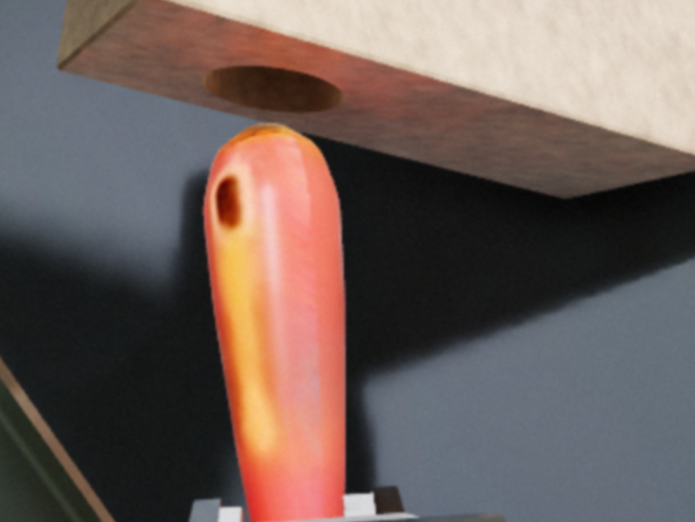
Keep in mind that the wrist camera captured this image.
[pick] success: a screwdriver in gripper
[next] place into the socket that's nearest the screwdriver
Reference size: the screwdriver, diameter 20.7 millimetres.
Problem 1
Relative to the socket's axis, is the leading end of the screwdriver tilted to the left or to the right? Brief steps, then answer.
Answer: Leading end at (265, 133)
50 mm back along its center line: (292, 454)
If it were straight, that would be at (225, 456)
The difference has a component of 64.5 px to the right
At about 6.83 px/mm, that's 64.5 / 6.83 = 9.4 mm
Its back end leans asin(9.4 / 50) = 11° that way, so its leading end points to the left
=> Left

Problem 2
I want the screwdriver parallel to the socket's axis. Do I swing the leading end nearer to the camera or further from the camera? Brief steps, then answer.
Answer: If it were straight, the screwdriver would be seen about 75° from end-on
It's seen about 67° from end-on
Its back end leans 75 - 67 = 8° nearer to the camera, so its leading end points further from the camera
=> Nearer
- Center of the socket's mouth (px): (273, 90)
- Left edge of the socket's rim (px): (201, 81)
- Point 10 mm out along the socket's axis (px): (265, 152)
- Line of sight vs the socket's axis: 72 degrees
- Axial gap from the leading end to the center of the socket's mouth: 6.7 mm
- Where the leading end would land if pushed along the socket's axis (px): (270, 91)
